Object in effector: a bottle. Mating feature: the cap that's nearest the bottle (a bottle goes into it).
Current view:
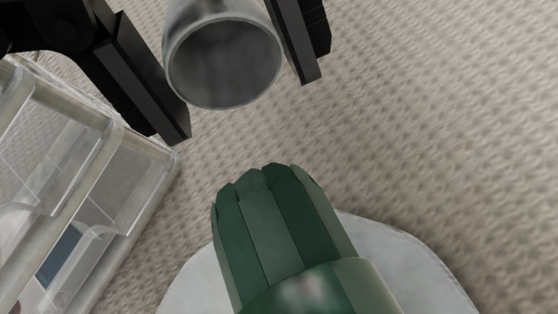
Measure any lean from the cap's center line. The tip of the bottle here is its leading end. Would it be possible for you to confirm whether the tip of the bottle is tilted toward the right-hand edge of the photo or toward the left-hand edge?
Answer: It is tilted toward the left-hand edge.
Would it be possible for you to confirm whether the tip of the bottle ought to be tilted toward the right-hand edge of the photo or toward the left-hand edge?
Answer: It ought to be tilted toward the right-hand edge.
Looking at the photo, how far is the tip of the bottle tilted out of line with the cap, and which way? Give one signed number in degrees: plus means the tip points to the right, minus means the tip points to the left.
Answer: -5°
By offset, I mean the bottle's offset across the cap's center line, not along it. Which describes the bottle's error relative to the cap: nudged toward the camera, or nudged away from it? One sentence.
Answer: It's nudged away from the camera.
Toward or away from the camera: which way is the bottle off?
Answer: Away from the camera
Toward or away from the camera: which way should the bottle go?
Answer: Toward the camera
